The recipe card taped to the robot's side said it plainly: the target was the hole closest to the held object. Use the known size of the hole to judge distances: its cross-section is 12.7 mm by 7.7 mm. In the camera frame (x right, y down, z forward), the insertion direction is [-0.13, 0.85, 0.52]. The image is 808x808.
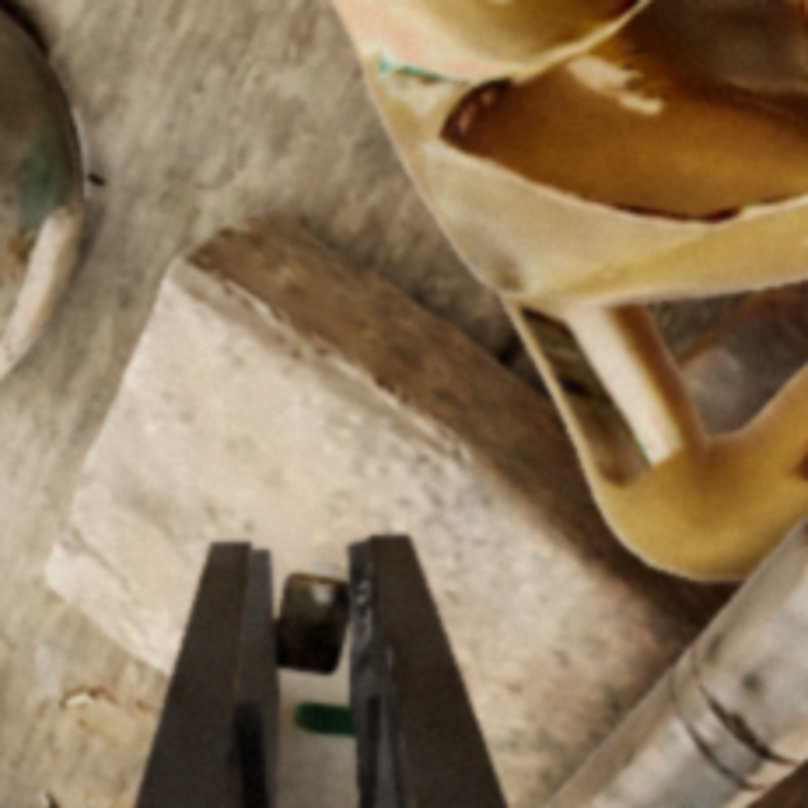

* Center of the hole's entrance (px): [336, 720]
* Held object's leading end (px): [302, 666]
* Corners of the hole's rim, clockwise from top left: [300, 701], [372, 711], [373, 739], [299, 729]
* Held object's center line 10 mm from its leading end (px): [314, 613]
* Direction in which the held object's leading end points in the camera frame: [-0.16, 0.87, 0.47]
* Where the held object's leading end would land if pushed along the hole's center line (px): [292, 720]
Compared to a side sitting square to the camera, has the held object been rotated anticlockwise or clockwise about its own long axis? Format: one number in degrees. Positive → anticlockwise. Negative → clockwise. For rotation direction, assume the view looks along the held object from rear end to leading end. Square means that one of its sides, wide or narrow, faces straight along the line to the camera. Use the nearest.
7
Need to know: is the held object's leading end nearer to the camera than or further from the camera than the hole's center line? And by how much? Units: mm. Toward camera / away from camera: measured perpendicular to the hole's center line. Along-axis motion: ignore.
2.5 mm nearer
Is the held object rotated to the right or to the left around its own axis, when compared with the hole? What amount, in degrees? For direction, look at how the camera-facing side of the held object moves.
1° right
